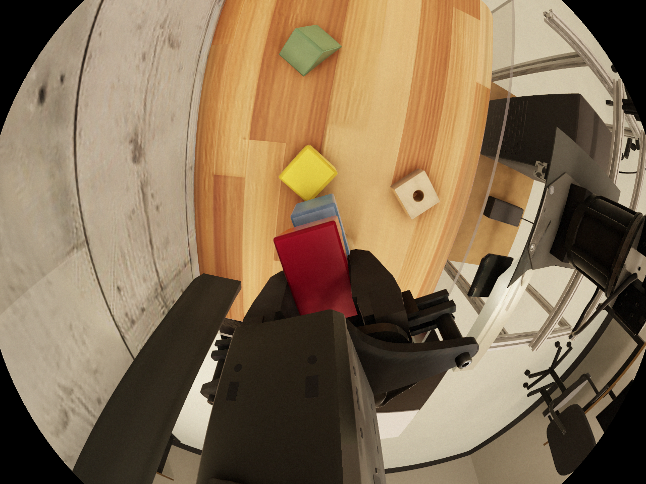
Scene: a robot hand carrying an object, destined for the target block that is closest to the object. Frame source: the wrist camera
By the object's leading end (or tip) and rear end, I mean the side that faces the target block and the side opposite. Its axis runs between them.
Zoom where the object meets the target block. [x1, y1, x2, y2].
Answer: [250, 190, 440, 380]
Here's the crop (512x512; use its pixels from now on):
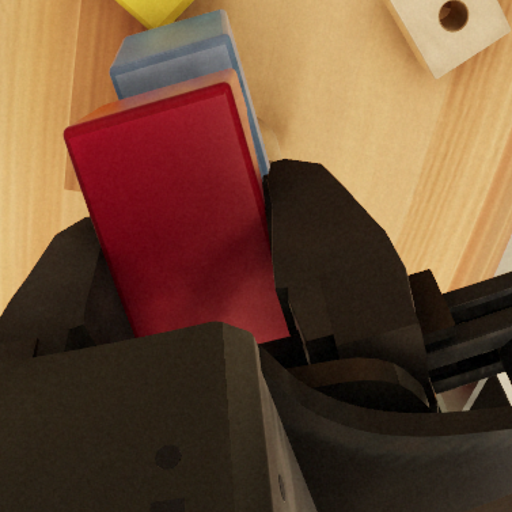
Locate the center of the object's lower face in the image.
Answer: (207, 220)
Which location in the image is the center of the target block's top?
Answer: (206, 173)
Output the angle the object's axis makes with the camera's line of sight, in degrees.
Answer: 20
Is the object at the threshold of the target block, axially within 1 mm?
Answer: No
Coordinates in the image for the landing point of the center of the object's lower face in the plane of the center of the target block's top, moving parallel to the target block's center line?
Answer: (207, 192)
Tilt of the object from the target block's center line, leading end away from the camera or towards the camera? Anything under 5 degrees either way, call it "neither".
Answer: Away
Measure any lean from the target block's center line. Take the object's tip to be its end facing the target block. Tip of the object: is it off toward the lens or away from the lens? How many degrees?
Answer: Away from the lens, 12°
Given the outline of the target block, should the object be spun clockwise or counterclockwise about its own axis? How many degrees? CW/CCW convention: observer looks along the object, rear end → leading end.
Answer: 0 degrees
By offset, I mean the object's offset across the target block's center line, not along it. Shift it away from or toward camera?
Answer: Toward
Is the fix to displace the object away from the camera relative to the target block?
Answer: No
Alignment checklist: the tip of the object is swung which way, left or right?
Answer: right
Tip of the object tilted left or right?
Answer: Right
